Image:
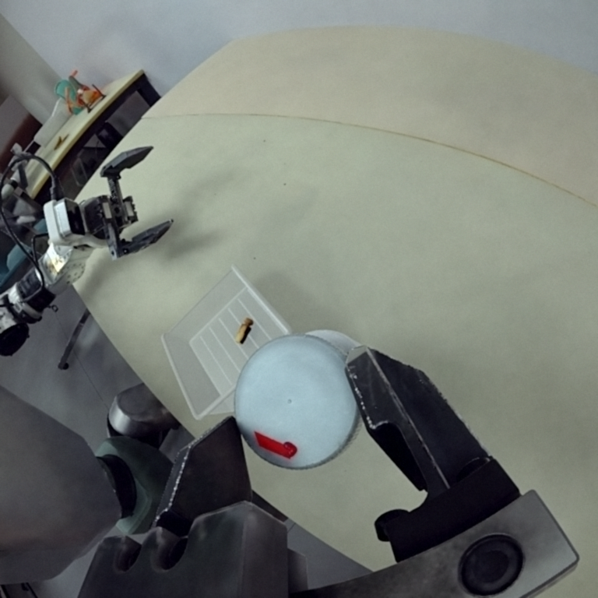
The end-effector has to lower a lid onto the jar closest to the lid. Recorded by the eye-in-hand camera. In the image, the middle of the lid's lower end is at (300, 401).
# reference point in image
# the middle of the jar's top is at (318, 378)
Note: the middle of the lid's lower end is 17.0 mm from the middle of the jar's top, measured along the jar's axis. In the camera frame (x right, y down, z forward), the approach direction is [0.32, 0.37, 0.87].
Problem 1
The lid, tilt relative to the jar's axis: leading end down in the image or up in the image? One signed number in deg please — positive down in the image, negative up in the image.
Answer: -3
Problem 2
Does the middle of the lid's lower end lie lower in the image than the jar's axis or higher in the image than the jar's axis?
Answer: lower
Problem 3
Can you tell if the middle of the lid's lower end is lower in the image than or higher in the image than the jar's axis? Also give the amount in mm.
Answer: 11 mm lower
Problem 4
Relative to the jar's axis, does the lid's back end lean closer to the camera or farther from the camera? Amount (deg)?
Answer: 4 deg farther
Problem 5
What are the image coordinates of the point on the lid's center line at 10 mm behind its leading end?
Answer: (289, 401)
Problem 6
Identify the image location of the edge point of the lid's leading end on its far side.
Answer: (247, 383)
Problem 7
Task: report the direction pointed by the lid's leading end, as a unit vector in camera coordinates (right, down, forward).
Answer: [0.41, 0.32, 0.86]
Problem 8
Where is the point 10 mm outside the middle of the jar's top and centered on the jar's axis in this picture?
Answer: (311, 375)
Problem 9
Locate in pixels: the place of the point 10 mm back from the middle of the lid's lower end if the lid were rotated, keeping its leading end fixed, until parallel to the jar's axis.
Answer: (291, 400)
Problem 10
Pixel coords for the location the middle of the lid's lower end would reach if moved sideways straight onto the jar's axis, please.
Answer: (306, 373)
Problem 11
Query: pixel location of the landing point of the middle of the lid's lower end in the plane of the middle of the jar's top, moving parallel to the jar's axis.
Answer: (312, 403)
